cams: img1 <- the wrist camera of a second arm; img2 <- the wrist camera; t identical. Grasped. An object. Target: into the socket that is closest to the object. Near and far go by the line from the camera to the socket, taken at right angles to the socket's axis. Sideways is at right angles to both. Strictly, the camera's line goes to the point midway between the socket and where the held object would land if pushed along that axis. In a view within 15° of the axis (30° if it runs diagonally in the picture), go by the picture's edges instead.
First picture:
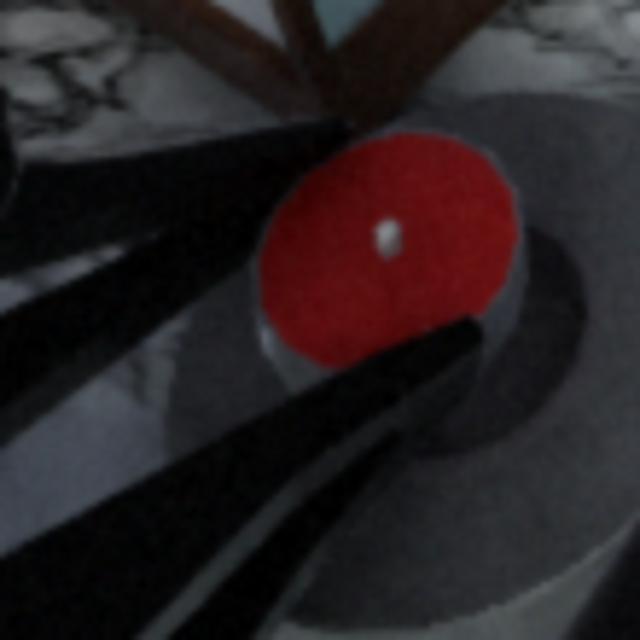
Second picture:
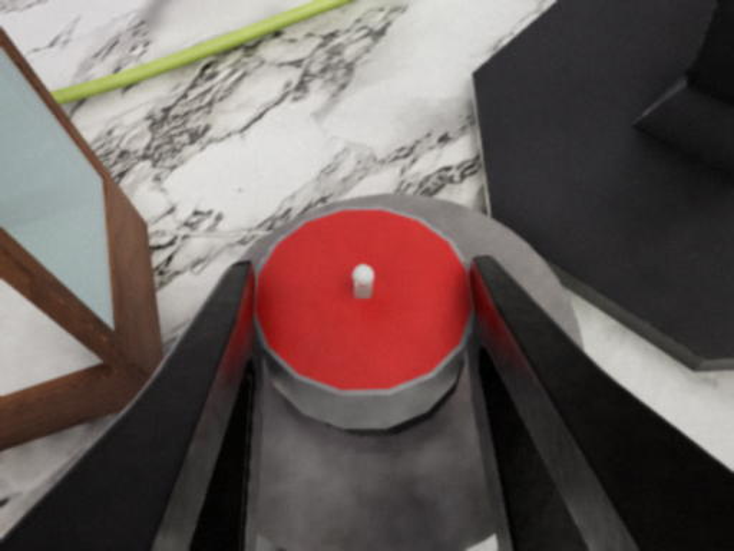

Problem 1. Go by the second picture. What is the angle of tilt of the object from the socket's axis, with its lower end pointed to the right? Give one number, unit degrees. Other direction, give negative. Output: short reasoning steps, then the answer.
Lower end at (363, 331)
20 mm back along its center line: (363, 270)
If it were straight, that would be at (346, 276)
The difference has a component of 17.7 px to the right
At about 6.22 px/mm, that's 17.7 / 6.22 = 2.8 mm
Its top leans asin(2.8 / 20) = 8° that way, so its lower end points to the left
Final answer: -8
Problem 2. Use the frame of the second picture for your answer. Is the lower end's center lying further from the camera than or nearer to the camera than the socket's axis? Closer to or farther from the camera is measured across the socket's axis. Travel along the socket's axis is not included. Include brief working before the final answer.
The second picture: lower end at (363, 331), socket at (376, 349)
The first picture: lower end at (397, 290), socket at (462, 333)
Let g be the gap along the axis, d the offset away from the second picture's camera, and s the offset to the right in the second picture
s ≈ -1.4 mm
In the second picture it looks 3.7 mm out along the axis: 0.44 g + 0.9 d + 0.01 s = 3.7
In the first picture it looks -6.5 mm across the axis (right is positive): 0.9 d + 0.43 s = -6.5
Solving: g = 21.8 mm, d = -6.6 mm
Final answer: nearer
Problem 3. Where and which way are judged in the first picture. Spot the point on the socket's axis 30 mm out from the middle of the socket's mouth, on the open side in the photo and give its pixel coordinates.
(427, 233)
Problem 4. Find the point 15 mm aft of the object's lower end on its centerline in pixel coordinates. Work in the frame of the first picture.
(389, 244)
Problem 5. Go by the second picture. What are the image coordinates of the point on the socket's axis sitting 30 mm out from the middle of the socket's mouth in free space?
(355, 279)
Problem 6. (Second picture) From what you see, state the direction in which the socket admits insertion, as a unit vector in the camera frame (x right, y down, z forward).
[0.14, 0.52, 0.84]
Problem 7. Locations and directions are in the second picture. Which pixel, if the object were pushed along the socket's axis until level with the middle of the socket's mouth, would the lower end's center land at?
(378, 376)
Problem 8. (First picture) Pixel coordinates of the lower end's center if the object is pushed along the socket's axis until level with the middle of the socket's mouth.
(424, 362)
